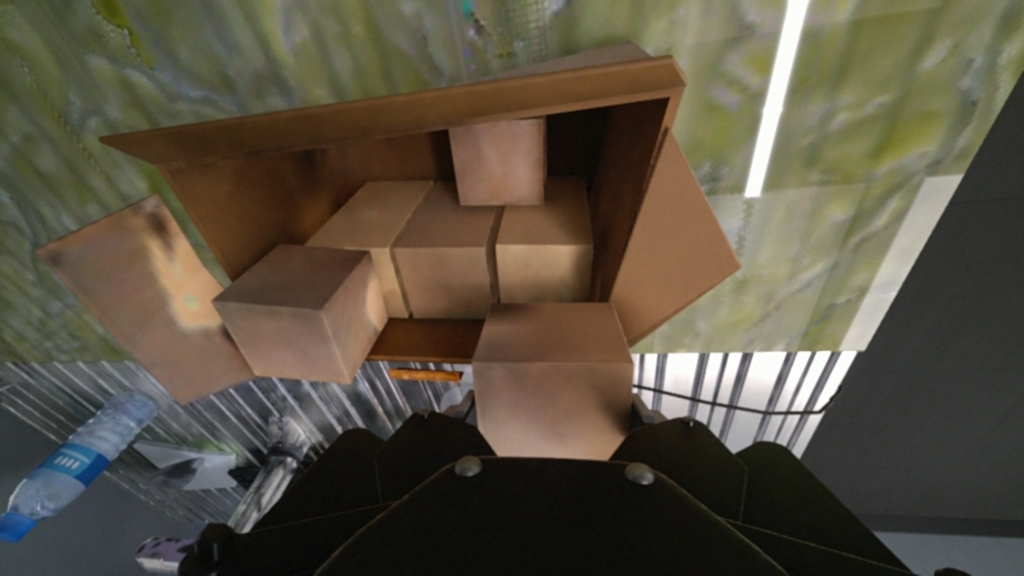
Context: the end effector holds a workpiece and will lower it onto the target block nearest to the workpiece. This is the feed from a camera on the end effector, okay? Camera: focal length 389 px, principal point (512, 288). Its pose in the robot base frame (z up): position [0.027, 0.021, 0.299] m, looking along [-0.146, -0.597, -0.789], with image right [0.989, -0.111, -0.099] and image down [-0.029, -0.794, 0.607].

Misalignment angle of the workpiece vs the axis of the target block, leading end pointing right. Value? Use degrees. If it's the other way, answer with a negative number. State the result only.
-1
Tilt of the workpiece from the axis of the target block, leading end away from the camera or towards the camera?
Away
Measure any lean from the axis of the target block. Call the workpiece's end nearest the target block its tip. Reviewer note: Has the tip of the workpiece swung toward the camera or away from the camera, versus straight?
The tip has swung 15° away from the camera.
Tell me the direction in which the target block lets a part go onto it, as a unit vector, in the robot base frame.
[0.00, 0.00, -1.00]
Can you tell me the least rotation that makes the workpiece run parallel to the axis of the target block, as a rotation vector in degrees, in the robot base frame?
[15, -2, 0]
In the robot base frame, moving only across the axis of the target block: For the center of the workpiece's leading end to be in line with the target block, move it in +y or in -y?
+y
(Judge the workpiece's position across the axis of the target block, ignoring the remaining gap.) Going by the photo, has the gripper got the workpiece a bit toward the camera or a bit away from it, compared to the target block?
A bit away from the camera, 9.1 mm.
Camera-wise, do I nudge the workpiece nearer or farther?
nearer
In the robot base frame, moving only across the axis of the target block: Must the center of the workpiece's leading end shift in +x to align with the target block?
No
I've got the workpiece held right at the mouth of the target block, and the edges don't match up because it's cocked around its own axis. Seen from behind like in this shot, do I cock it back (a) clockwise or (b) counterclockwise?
a
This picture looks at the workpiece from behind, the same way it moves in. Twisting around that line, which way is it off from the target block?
Counterclockwise.
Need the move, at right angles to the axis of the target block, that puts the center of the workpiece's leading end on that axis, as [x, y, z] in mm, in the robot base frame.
[-5.3, 9.6, 0.0]
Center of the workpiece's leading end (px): (551, 352)
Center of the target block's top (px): (543, 284)
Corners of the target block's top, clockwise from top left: (495, 244), (593, 245), (585, 320), (501, 317)
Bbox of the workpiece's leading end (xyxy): [491, 302, 612, 398]
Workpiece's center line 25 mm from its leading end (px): (551, 380)
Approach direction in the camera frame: [0.10, -0.61, 0.79]
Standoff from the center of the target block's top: 47.0 mm
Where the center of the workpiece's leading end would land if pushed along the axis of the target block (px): (552, 296)
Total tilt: 15 degrees
